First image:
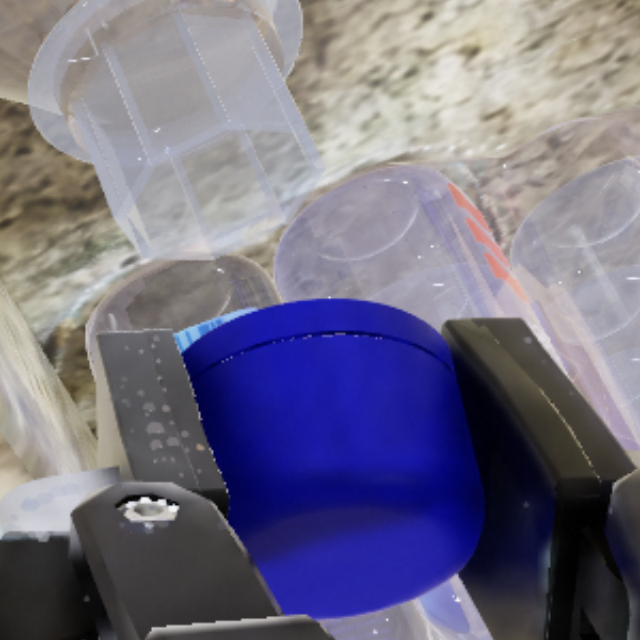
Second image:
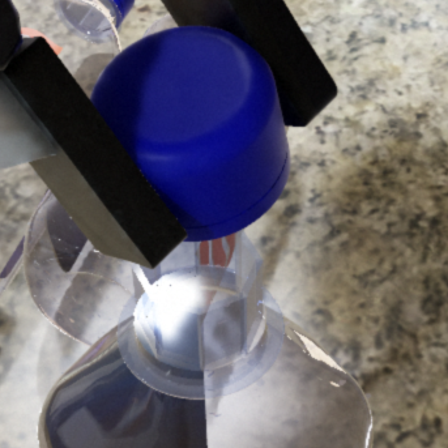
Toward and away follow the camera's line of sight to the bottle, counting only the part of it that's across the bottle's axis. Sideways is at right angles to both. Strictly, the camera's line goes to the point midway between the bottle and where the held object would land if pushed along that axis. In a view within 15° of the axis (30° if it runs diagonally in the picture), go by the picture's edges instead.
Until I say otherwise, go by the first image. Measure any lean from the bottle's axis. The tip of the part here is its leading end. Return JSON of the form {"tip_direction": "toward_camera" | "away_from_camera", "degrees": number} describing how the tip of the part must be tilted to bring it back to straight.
{"tip_direction": "toward_camera", "degrees": 6}
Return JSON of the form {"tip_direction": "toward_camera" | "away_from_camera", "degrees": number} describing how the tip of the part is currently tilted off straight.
{"tip_direction": "away_from_camera", "degrees": 6}
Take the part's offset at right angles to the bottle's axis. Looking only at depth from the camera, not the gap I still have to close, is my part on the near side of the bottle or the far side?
It's on the far side.
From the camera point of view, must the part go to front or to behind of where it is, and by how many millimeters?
To front, 2.0 mm
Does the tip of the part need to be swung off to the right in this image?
No.
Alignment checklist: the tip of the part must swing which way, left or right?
left
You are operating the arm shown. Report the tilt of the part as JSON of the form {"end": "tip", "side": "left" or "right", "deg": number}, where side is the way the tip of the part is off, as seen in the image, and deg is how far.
{"end": "tip", "side": "right", "deg": 11}
